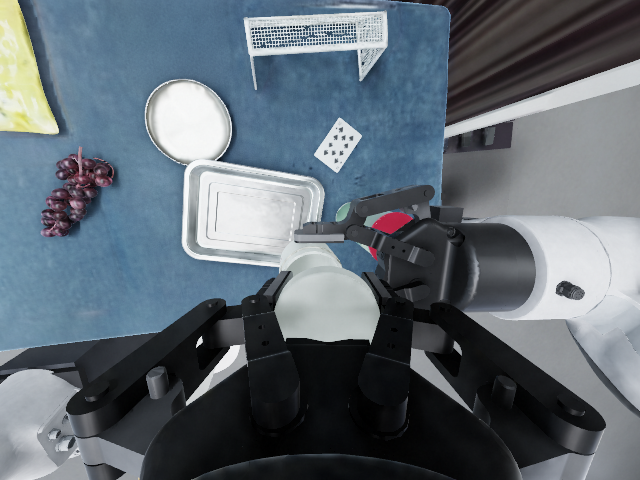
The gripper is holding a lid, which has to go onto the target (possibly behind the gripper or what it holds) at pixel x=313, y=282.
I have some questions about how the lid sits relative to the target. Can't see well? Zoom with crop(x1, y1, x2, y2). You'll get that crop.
crop(250, 240, 400, 390)
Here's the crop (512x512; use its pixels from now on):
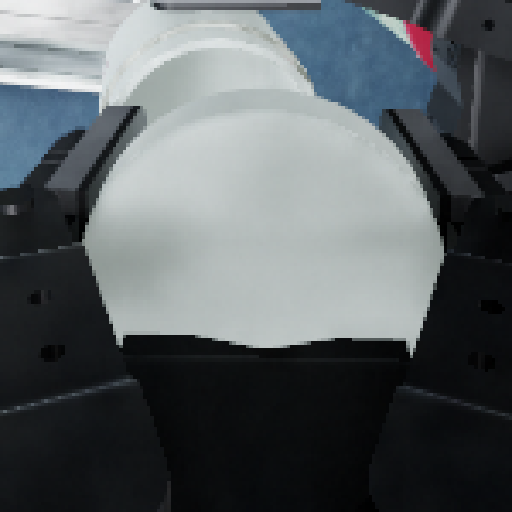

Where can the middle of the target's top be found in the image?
(216, 146)

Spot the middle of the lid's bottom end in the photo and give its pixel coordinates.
(261, 247)

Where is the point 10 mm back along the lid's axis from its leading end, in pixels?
(261, 284)

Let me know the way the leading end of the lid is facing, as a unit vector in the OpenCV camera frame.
[0.03, -0.23, 0.97]

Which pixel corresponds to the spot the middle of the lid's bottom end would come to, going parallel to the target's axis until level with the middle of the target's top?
(227, 147)

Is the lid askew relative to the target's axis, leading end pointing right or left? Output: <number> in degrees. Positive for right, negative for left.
10

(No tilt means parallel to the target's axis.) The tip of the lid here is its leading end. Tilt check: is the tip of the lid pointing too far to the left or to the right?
right

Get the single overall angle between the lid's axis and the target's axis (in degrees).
10
